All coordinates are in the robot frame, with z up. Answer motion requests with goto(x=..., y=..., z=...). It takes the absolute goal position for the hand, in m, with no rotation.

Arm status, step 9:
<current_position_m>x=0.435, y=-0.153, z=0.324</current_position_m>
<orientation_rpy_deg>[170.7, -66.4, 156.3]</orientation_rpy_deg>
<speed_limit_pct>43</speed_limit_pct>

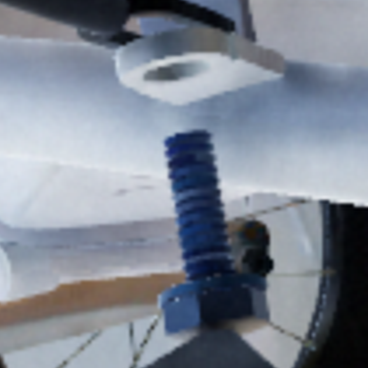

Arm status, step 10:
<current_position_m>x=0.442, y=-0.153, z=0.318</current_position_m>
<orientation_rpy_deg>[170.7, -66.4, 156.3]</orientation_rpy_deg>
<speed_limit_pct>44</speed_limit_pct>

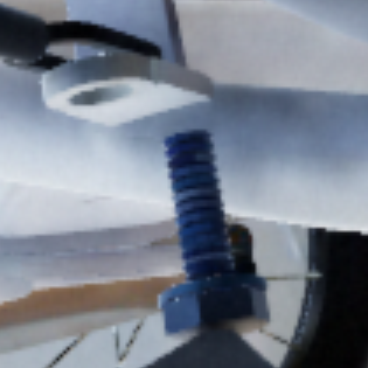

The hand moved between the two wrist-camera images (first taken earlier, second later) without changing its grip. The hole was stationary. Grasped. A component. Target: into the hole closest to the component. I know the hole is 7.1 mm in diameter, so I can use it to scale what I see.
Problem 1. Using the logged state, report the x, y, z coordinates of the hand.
x=0.442, y=-0.153, z=0.318

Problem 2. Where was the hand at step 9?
x=0.435, y=-0.153, z=0.324
